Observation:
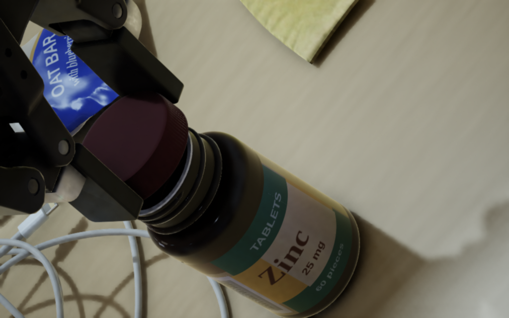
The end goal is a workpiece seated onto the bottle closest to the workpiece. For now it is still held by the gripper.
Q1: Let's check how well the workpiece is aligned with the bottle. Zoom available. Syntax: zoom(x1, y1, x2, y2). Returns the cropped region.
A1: zoom(50, 60, 230, 240)
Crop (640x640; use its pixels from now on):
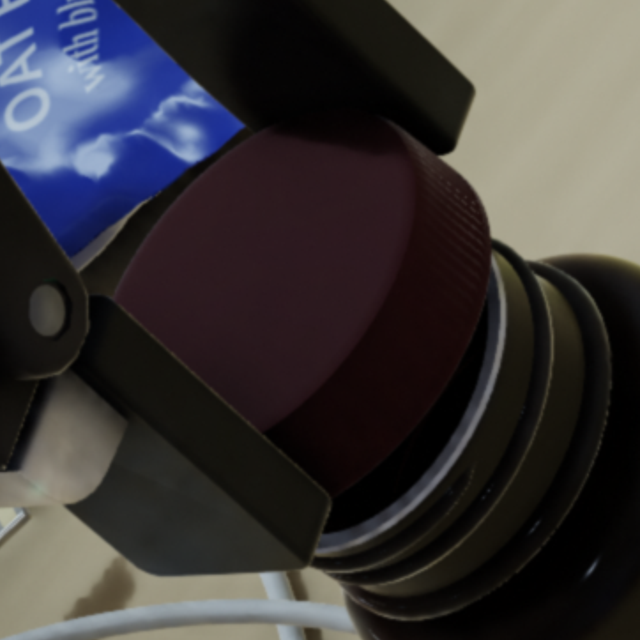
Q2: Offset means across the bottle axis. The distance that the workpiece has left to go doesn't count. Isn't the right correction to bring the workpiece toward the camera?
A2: Yes
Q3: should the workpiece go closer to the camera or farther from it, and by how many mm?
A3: closer to the camera, 3 mm
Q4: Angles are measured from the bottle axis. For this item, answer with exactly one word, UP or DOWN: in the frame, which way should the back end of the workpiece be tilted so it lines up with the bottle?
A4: DOWN
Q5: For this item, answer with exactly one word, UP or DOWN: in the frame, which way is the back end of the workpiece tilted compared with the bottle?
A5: UP
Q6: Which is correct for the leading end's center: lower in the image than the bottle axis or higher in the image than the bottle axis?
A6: higher
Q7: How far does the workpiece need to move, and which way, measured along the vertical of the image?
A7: 1 mm toward the bottom
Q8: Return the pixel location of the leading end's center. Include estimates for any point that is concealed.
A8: [324, 342]
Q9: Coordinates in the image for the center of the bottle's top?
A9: [365, 380]
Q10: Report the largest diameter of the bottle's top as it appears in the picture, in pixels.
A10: 370
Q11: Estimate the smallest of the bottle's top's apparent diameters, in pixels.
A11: 224
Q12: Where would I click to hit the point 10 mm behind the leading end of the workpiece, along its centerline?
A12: [256, 287]
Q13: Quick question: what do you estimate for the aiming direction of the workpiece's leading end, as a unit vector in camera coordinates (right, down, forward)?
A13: [0.60, 0.52, 0.60]
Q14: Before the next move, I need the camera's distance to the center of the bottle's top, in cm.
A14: 65.6 cm
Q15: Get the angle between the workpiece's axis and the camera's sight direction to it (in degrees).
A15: 56
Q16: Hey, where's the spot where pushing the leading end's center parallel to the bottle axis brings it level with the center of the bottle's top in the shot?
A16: [355, 361]
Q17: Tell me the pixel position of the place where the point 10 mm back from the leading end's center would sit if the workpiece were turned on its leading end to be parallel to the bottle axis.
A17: [251, 299]
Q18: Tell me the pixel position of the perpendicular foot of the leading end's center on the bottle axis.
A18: [334, 362]
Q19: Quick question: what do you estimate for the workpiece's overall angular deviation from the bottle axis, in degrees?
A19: 7
